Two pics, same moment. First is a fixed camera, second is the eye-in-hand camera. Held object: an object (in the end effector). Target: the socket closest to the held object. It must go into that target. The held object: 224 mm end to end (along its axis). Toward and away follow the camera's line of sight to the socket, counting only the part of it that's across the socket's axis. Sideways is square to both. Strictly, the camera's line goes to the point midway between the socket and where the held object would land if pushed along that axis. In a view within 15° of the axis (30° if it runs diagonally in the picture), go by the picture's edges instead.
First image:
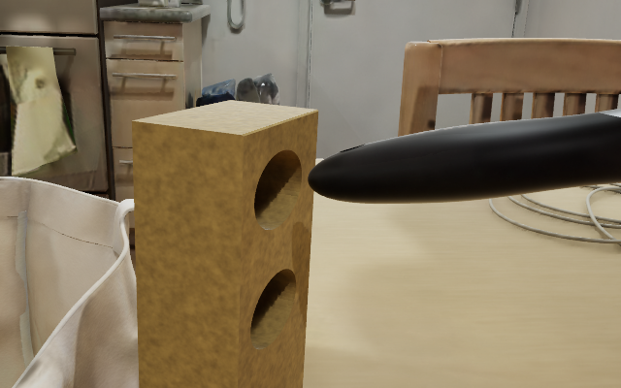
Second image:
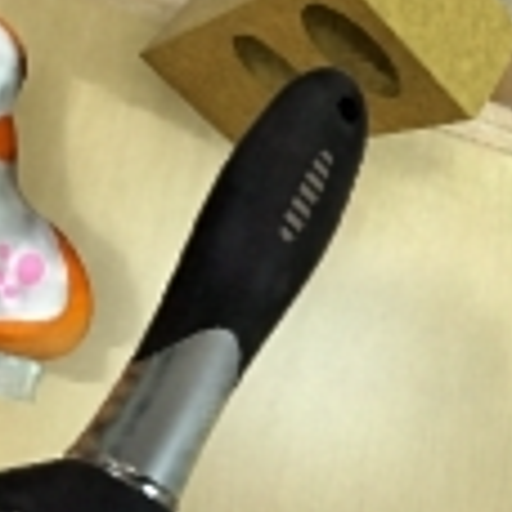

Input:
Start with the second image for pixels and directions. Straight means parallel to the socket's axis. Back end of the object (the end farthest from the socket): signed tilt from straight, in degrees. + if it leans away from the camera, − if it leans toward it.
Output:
-13°
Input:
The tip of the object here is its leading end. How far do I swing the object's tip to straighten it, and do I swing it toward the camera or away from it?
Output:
13°, toward the camera
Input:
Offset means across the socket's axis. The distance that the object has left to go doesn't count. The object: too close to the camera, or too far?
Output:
Too close
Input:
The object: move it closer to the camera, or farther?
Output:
Farther
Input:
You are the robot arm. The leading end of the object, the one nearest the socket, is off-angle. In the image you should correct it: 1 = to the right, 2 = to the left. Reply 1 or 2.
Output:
1
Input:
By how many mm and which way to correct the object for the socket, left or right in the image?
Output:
3 mm left
